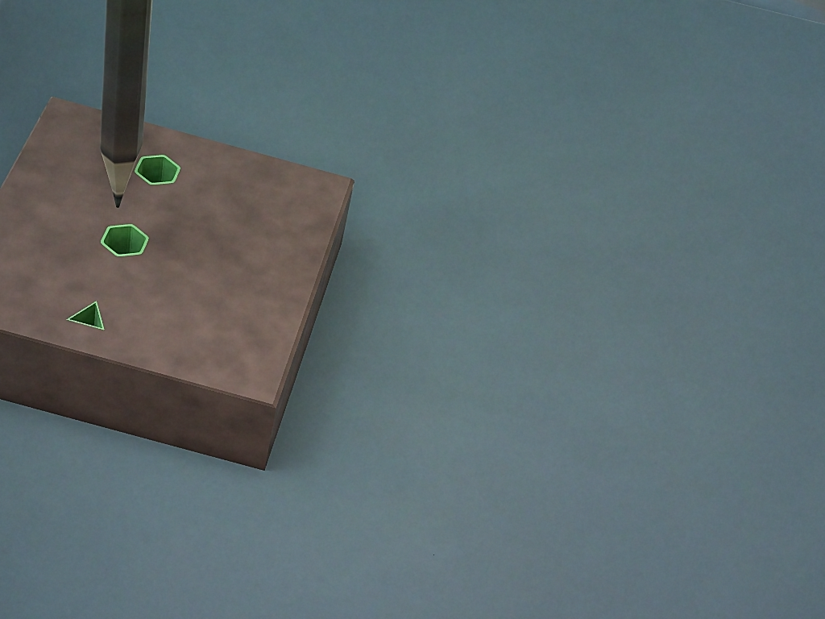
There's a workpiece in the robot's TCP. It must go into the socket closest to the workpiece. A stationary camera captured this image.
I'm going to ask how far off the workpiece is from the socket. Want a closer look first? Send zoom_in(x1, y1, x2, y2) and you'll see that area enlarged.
zoom_in(0, 120, 200, 320)
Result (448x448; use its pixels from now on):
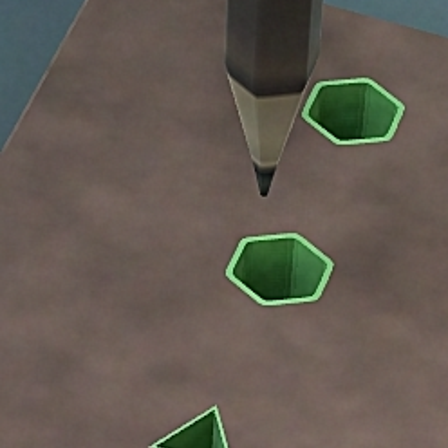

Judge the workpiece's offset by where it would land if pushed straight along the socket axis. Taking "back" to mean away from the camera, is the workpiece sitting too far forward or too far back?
too far back

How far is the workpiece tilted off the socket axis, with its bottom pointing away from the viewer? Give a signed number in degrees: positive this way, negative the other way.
0

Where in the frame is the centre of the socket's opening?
(279, 269)

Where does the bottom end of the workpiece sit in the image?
(264, 194)

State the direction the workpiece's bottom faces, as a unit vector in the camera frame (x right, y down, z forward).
[-0.16, 0.66, 0.73]

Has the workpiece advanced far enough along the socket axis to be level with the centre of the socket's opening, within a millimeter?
no

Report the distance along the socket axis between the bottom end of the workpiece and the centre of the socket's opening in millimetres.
7.8 mm

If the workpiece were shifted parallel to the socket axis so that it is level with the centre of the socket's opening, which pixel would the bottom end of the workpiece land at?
(259, 261)

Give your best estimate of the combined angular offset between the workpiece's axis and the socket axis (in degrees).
0°
